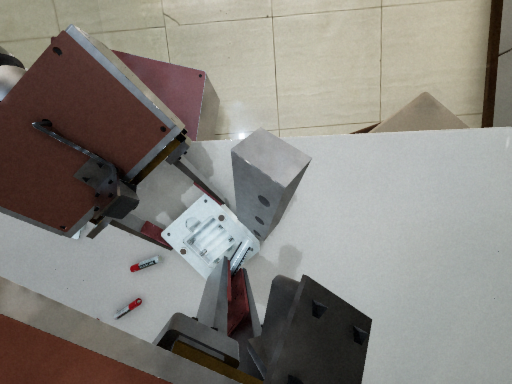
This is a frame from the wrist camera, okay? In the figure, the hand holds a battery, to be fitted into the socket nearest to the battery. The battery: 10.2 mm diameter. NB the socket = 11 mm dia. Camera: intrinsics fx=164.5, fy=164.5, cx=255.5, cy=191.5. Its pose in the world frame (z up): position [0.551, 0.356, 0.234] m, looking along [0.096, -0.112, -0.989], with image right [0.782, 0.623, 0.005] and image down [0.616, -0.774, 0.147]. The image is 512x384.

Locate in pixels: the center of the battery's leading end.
(249, 239)
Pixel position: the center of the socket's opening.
(259, 220)
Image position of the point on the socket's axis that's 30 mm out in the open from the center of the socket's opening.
(237, 246)
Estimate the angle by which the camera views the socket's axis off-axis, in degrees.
71
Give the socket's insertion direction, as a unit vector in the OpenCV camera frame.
[0.64, -0.64, 0.42]
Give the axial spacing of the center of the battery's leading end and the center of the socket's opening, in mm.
20.0
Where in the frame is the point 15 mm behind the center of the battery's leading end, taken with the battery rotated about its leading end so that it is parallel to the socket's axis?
(236, 253)
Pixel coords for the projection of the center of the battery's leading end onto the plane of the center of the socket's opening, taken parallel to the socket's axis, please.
(263, 222)
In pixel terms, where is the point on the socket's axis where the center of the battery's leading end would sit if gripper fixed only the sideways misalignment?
(245, 237)
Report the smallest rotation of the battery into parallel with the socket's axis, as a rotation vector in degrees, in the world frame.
[-6, -5, -10]
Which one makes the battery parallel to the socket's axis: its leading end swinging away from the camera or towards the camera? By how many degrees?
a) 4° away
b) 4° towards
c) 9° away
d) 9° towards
c
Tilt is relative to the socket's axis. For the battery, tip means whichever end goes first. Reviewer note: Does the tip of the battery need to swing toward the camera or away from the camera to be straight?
The tip needs to swing 9° away from the camera.
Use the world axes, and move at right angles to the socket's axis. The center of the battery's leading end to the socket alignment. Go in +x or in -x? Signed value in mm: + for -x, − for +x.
2.9
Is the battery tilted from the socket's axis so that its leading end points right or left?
Left
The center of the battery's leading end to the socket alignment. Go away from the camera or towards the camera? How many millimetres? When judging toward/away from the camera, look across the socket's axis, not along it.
Hard to tell from this view: probably between 2.0 mm towards and 11.0 mm away. I'd look again from closer, or from another side.
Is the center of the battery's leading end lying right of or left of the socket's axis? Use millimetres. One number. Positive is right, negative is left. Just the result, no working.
3.9
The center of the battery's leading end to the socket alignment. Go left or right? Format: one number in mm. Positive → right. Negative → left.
-3.9
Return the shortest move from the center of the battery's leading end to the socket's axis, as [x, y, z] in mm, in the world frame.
[-2.9, -2.3, -4.6]
